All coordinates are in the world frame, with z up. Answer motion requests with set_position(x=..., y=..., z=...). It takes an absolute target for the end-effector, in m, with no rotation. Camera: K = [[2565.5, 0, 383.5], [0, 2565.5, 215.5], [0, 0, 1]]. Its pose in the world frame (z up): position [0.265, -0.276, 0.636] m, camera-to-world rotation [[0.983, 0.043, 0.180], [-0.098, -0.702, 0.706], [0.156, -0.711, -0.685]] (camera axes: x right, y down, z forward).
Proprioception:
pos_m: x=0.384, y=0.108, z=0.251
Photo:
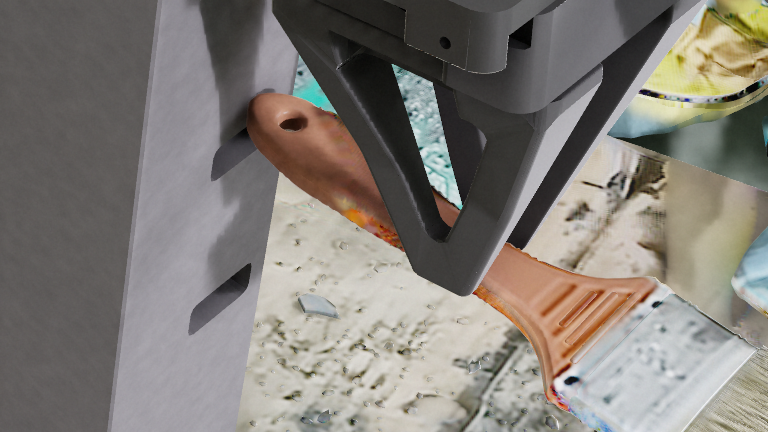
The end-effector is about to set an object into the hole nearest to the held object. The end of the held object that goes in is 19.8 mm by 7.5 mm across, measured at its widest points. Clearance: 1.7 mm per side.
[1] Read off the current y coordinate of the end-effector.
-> 0.108 m
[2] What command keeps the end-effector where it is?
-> set_position(x=0.384, y=0.108, z=0.251)
